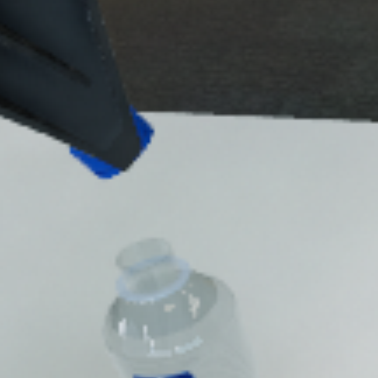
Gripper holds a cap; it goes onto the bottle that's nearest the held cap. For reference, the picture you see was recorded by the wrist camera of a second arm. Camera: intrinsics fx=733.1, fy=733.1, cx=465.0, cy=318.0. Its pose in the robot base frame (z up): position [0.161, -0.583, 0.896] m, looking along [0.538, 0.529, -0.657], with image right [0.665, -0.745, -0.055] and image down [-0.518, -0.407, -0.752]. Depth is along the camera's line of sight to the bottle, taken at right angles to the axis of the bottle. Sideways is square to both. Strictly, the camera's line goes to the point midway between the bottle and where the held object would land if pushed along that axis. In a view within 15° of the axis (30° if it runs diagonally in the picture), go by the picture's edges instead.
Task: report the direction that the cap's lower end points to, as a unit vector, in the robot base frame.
[0.40, -0.20, -0.89]

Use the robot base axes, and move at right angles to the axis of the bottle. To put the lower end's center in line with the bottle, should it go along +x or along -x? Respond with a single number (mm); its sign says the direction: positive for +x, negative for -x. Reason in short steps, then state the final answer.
Move right ≈ -8.8 mm, along [0.95, -0.33, 0.00]
Move farther from the camera ≈ -9.6 mm, along [0.33, 0.95, 0.00]
x: -8.8 × 0.95 + -9.6 × 0.33 = -11.5 mm
Answer: -11.5

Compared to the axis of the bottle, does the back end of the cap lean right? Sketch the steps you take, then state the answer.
Lower end at [125, 151]
10 mm back along its center line: [105, 134]
If it were straight, that would be at [116, 129]
The difference has a component of 11.9 px left
At about 2.67 px/mm, that's 11.9 / 2.67 = 4.5 mm
Its back end leans asin(4.5 / 10) = 27° that way, so its lower end points right
Answer: no

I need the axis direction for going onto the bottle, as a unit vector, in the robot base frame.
[0.00, 0.00, -1.00]
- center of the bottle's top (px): [143, 254]
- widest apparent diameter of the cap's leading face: 75 px
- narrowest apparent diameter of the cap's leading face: 26 px
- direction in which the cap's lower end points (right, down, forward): [0.46, 0.54, 0.70]
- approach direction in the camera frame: [0.05, 0.75, 0.66]
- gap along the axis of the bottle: 42.3 mm
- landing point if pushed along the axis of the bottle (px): [159, 237]
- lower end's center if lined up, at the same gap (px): [107, 167]
